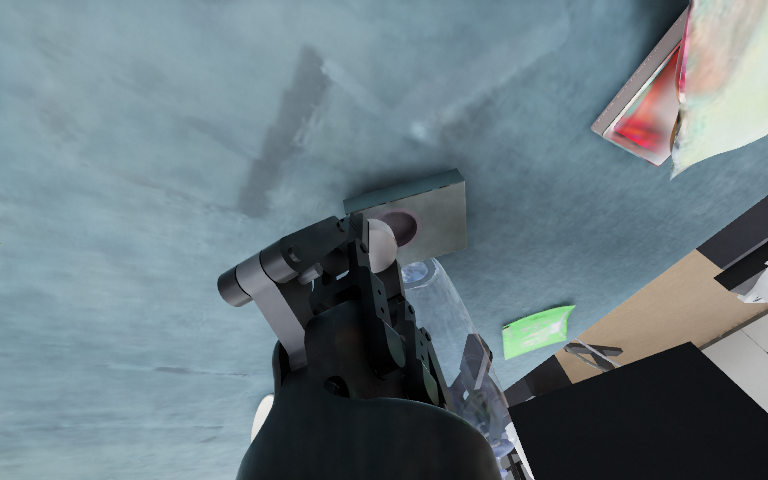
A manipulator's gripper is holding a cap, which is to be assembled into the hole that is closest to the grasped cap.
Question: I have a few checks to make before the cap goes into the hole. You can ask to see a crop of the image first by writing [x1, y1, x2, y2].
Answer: [260, 150, 440, 330]
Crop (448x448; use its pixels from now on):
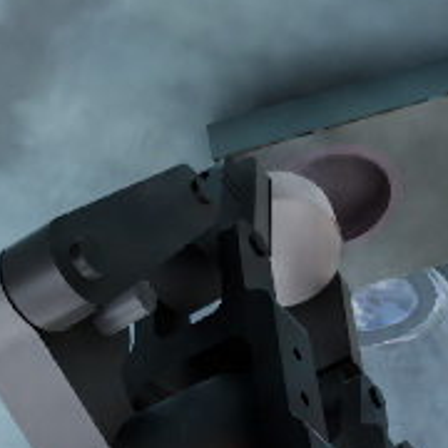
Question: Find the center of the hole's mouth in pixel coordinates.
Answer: (332, 202)
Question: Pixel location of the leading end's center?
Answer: (272, 224)
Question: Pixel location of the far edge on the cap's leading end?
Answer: (287, 274)
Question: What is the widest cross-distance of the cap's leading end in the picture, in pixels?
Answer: 122 px
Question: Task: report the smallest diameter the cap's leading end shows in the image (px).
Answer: 106 px
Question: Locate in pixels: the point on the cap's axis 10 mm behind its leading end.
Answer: (276, 243)
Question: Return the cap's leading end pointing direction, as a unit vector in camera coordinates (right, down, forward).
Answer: [-0.14, -0.46, 0.87]
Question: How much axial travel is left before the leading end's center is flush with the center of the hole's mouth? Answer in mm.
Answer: 24.0 mm
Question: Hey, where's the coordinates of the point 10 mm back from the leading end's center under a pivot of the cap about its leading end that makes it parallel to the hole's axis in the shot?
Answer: (278, 251)
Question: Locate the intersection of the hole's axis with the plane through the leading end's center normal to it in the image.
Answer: (350, 257)
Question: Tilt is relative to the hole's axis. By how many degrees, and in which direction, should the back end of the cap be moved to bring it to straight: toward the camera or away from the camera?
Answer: 15°, away from the camera
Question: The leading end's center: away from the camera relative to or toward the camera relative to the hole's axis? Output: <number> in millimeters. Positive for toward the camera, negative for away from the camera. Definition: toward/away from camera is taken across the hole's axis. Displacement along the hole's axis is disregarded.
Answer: +20.1
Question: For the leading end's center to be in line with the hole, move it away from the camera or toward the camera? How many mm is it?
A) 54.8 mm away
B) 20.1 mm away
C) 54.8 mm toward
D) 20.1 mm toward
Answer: B
